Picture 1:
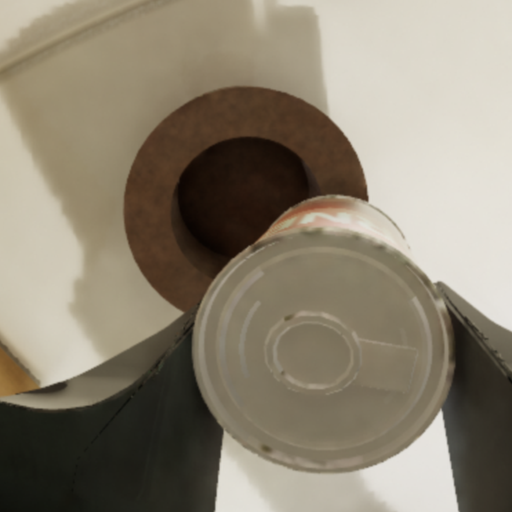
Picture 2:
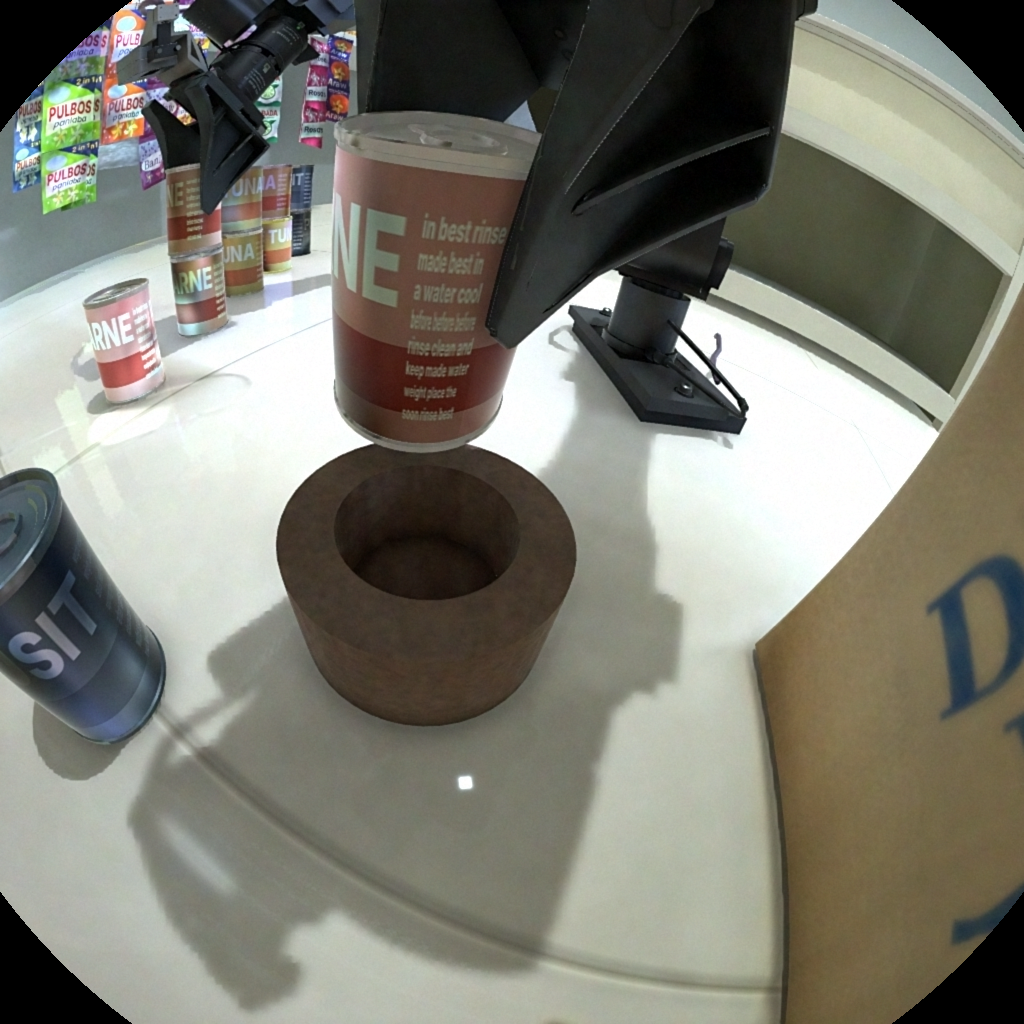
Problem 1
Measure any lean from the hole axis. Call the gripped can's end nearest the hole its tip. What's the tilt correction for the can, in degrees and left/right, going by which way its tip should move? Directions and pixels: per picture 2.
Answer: 2.0° right
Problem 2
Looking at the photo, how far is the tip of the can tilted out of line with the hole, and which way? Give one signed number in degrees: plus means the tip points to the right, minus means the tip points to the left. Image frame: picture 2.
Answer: -2.0°
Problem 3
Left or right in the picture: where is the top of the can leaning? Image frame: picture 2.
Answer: Right
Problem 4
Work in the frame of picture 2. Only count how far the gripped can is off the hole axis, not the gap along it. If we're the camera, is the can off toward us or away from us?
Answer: away from us
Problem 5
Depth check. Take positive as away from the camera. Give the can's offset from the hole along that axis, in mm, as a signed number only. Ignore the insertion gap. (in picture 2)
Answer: +30.8
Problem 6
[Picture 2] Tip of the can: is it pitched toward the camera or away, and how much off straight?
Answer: Away, 14.8°
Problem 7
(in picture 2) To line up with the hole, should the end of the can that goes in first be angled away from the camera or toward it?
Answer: toward
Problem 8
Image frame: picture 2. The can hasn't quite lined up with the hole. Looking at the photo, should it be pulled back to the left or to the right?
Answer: It should be pulled back to the right.
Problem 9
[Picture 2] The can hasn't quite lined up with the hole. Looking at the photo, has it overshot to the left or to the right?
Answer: It has overshot to the left.
